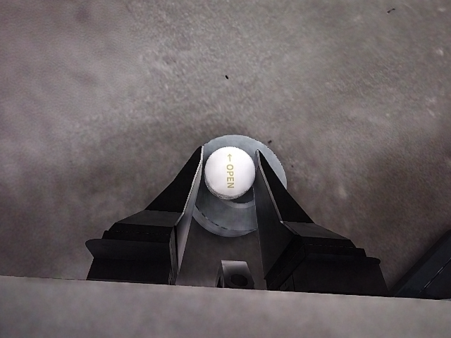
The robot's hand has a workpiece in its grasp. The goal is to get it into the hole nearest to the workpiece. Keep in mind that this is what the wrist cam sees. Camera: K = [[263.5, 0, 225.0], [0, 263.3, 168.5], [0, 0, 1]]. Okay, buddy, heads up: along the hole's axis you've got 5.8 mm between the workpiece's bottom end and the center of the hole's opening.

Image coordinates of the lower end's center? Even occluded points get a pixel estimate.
(227, 175)
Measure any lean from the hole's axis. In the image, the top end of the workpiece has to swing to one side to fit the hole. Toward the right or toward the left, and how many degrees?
Toward the right, 5°
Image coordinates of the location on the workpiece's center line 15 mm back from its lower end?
(230, 170)
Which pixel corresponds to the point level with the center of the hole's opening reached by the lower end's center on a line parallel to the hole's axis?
(226, 178)
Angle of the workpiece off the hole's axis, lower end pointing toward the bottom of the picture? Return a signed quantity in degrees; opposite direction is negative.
-8
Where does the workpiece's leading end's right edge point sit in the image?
(251, 176)
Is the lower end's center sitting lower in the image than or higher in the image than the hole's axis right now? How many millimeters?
Higher, 0.2 mm
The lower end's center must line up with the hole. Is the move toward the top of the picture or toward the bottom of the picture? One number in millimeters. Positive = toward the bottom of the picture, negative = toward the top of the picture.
0.2
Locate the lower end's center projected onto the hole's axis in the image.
(241, 176)
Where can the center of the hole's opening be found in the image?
(239, 179)
